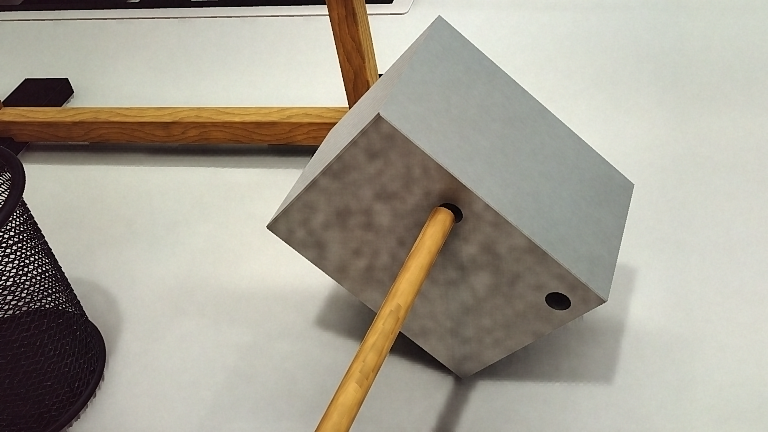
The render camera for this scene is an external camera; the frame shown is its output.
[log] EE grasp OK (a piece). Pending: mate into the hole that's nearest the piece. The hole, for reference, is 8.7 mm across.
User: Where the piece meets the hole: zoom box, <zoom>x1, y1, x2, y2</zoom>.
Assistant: <zoom>380, 160, 490, 270</zoom>
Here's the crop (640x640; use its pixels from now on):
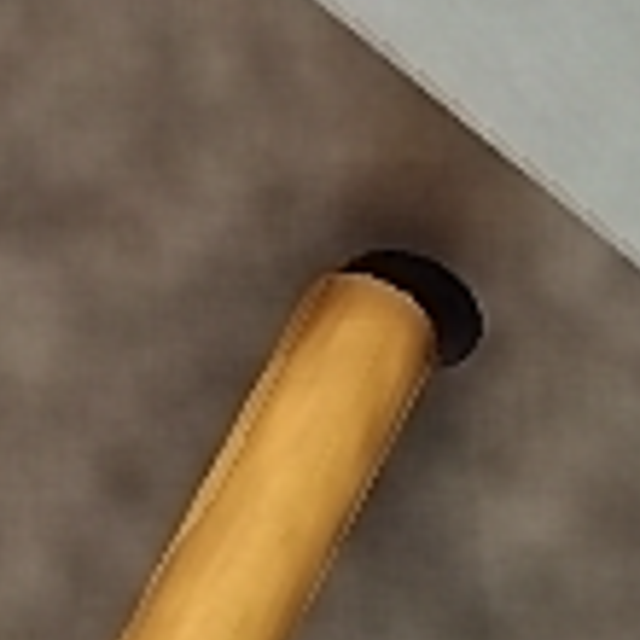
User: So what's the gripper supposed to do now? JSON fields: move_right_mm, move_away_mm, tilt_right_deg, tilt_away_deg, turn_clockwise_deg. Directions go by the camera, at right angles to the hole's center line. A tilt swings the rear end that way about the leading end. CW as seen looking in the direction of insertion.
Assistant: {"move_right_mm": 1.5, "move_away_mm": 0.7, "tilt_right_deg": 2, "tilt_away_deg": -5, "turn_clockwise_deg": 0}
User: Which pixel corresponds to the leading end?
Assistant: [377, 311]
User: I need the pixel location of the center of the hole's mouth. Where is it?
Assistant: [407, 310]
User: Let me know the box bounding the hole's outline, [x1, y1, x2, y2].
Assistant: [332, 250, 481, 369]
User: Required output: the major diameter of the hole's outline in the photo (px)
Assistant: 156 px
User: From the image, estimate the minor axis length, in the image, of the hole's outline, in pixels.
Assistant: 110 px
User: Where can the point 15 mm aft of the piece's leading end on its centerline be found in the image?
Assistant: [279, 499]
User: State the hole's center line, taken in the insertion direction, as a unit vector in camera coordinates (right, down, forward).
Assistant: [0.34, -0.64, 0.69]
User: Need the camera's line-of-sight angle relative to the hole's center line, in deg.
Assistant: 45°
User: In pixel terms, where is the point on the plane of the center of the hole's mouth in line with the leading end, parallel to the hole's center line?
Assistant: [386, 291]
